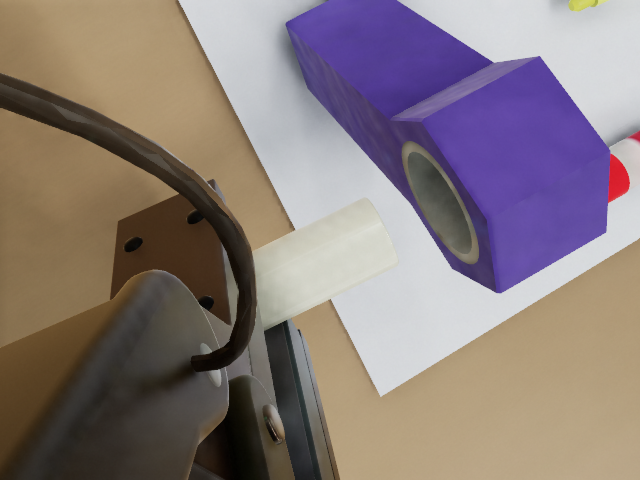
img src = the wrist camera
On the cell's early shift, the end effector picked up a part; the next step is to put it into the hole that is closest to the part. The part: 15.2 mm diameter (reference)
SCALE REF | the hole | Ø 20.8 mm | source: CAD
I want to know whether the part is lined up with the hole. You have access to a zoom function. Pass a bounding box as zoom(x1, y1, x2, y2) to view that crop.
zoom(190, 90, 540, 440)
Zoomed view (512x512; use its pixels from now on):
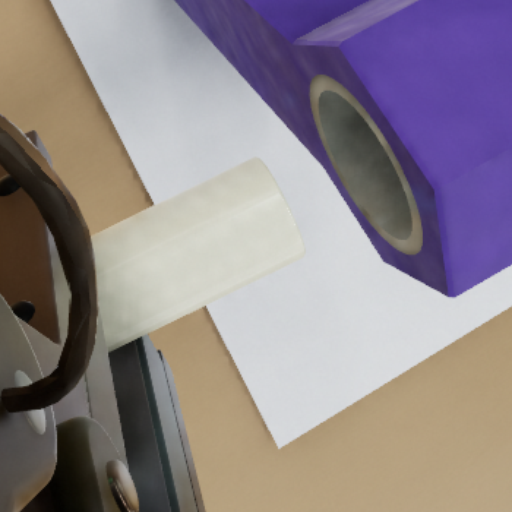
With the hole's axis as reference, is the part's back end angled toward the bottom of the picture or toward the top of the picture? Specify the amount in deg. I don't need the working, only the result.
Up, 3.1°
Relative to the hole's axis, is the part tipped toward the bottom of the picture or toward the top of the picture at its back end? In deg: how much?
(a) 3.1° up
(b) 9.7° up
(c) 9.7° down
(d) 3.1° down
a
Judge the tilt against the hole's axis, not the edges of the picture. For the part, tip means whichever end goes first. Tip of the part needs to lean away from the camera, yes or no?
Yes
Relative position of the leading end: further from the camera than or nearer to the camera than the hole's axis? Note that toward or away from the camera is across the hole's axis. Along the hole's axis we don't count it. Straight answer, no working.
Further
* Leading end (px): (281, 206)
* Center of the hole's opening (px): (363, 165)
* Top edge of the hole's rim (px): (321, 92)
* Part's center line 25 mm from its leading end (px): (115, 286)
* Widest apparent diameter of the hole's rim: 170 px
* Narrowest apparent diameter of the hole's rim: 49 px
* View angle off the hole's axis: 73.5°
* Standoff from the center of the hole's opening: 8.6 mm
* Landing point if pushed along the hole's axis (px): (334, 176)
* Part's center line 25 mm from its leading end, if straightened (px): (119, 295)
